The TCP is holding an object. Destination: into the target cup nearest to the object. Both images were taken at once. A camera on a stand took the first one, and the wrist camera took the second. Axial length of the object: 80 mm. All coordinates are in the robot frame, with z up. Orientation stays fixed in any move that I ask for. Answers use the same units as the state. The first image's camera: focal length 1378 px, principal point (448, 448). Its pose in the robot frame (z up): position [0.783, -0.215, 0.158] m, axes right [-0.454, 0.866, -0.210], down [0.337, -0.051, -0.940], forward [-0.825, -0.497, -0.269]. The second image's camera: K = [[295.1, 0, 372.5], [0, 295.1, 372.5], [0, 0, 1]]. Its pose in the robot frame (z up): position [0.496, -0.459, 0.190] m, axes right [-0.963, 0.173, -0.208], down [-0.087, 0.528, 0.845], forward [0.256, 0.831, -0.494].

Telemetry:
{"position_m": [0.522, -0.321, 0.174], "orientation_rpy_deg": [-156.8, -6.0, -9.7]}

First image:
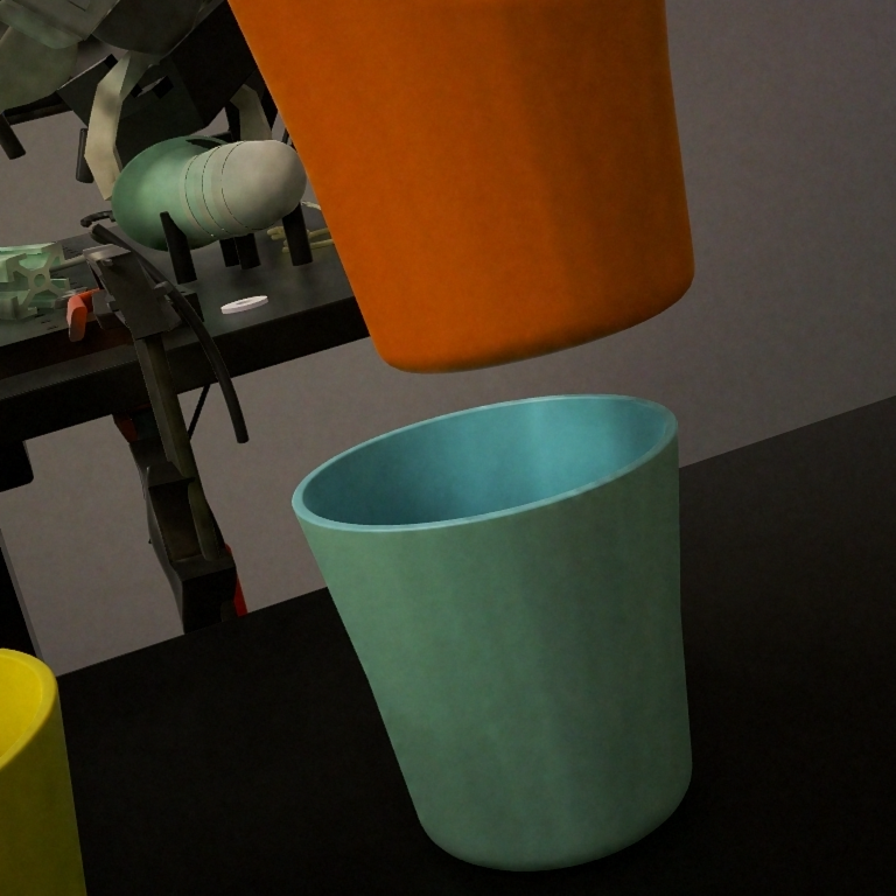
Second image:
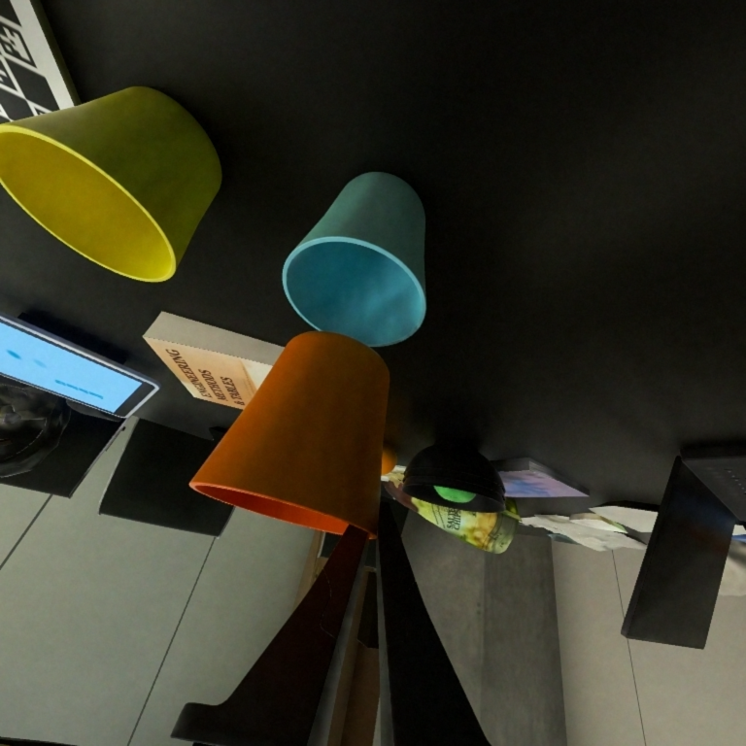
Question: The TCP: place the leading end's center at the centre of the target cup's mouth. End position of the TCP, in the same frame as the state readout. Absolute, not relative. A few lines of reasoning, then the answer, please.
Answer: Now at [0.522, -0.321, 0.174]
Move by [-0.007, -0.021, -0.026]
x: 0.522 - 0.007 = 0.515
y: -0.321 - 0.021 = -0.342
z: 0.174 - 0.026 = 0.148
=> [0.515, -0.342, 0.148]
